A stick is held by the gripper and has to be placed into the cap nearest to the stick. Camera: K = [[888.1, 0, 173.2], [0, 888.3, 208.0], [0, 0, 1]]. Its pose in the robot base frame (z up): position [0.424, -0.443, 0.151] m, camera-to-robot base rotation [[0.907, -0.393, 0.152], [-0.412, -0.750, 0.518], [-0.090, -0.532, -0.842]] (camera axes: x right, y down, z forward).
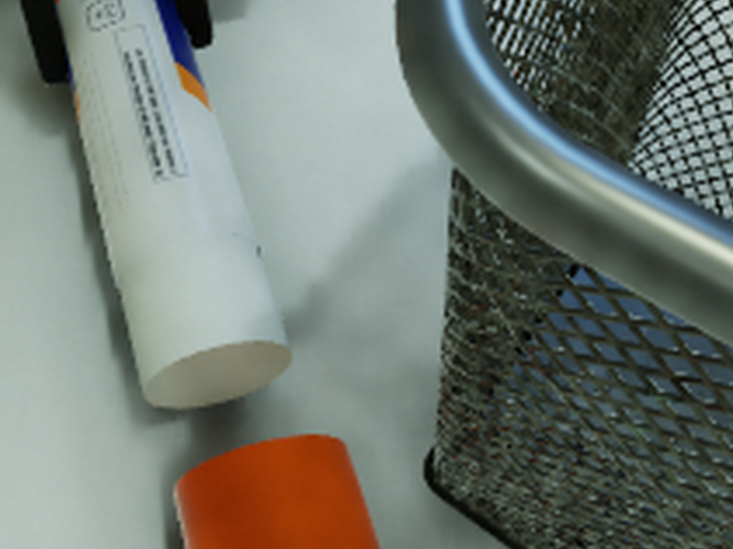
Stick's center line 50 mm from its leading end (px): [151, 135]
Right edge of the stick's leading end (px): [292, 355]

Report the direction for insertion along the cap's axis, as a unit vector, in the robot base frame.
[-0.21, -0.98, 0.00]

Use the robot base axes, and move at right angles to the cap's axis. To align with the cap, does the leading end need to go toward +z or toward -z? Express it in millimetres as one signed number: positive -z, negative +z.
1.6
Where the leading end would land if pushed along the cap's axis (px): [243, 470]

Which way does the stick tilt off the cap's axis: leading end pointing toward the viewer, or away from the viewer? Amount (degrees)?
Away, 1°

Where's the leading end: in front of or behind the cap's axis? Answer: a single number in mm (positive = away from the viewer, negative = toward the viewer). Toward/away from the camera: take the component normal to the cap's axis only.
-1.8
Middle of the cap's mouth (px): [260, 469]
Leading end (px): [218, 376]
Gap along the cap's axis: 15.6 mm
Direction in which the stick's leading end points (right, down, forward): [0.23, 0.82, -0.52]
